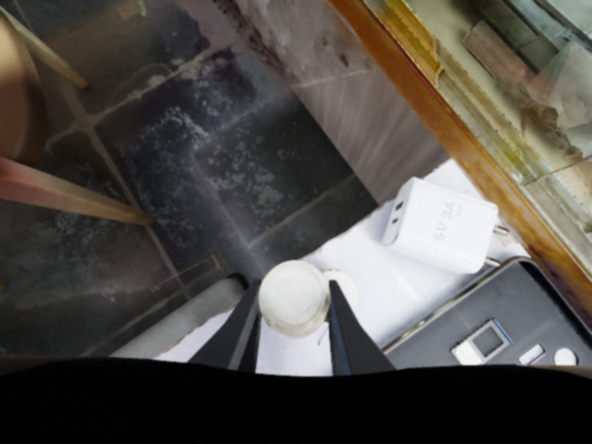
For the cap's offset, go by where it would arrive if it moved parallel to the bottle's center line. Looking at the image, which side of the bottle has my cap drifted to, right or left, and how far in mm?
Left, 18 mm
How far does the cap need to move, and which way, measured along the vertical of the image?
2 mm toward the top
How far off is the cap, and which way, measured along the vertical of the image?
2 mm toward the bottom
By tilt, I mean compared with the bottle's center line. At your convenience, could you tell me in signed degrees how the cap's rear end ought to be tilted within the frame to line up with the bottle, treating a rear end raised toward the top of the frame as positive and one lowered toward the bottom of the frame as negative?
-15.4°
